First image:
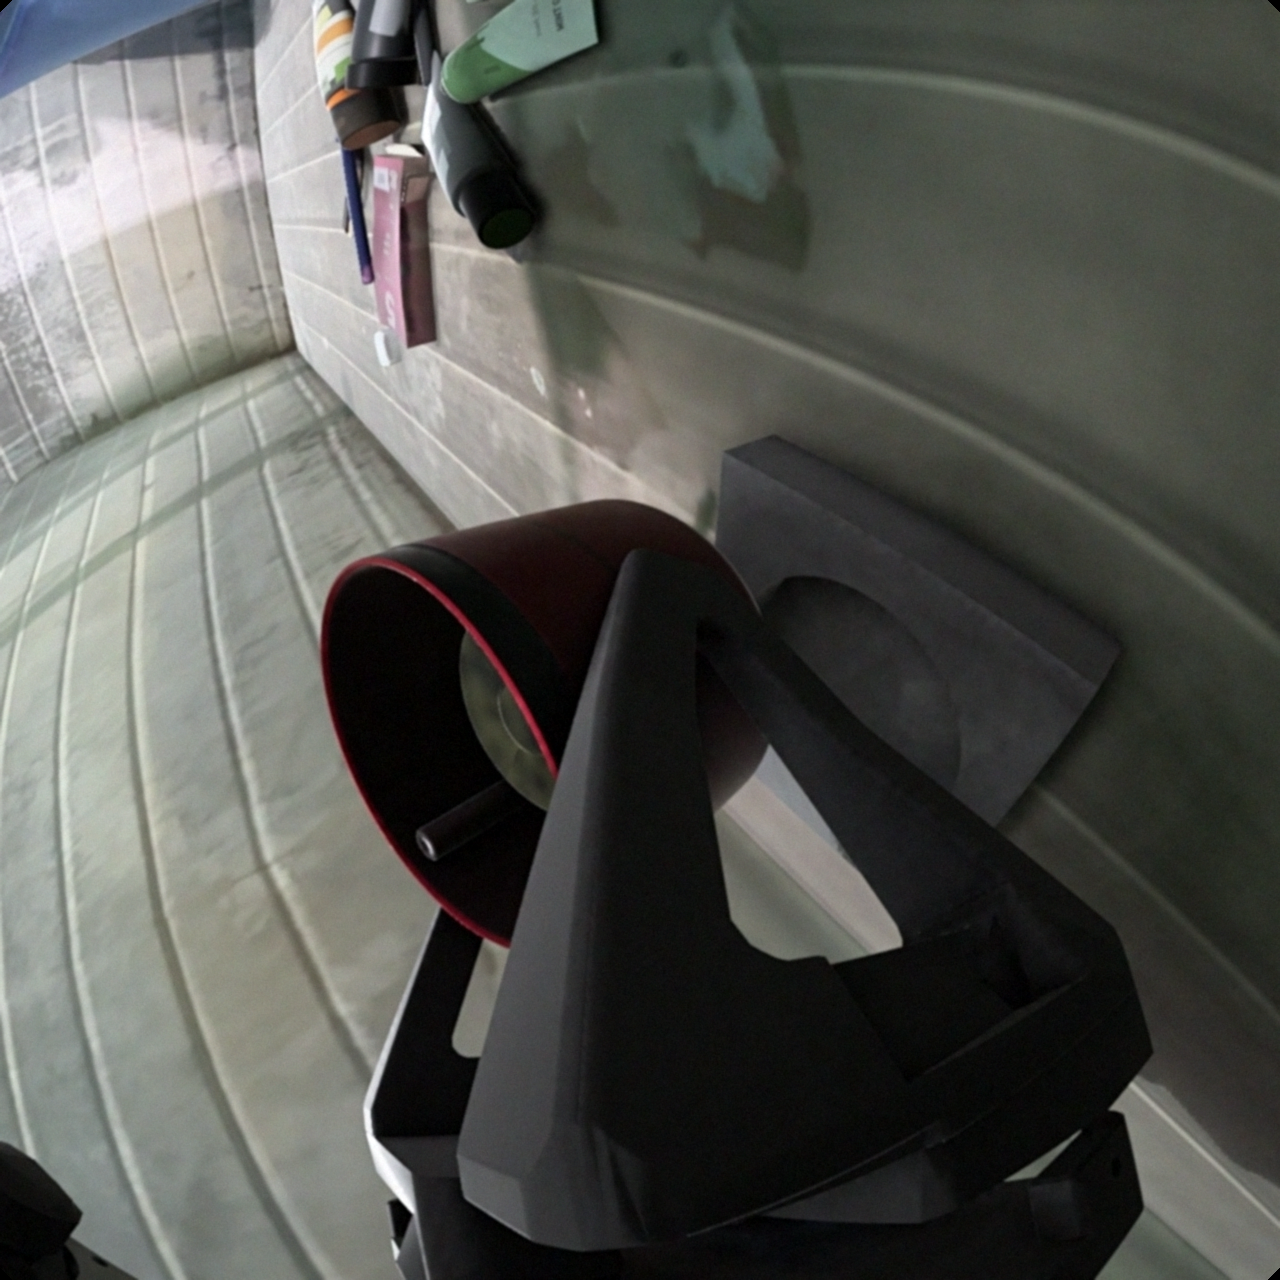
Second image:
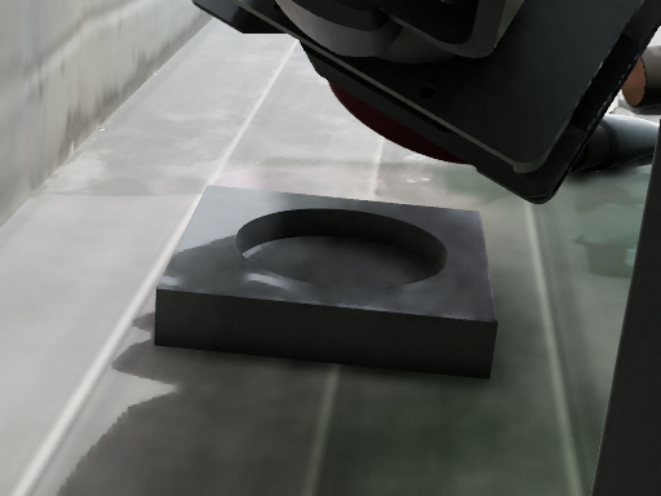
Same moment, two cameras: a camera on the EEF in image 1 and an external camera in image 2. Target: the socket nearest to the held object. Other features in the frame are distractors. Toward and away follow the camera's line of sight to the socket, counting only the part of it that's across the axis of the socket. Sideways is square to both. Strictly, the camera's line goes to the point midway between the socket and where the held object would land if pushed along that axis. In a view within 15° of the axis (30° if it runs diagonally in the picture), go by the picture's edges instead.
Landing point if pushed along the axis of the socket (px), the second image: x=406, y=222
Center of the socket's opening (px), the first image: x=837, y=709
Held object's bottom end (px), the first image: x=631, y=662
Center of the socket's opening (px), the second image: x=342, y=245
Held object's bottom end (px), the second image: x=419, y=105
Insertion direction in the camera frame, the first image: [0.79, -0.42, 0.44]
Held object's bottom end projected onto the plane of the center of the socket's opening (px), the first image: x=770, y=585
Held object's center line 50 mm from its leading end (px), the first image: x=424, y=771
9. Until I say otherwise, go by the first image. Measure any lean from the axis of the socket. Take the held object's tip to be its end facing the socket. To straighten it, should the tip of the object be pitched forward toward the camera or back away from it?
The tip should be pitched forward toward the camera.
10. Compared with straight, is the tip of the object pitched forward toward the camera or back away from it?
The tip is pitched back away from the camera.
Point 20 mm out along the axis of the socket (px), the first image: x=780, y=753
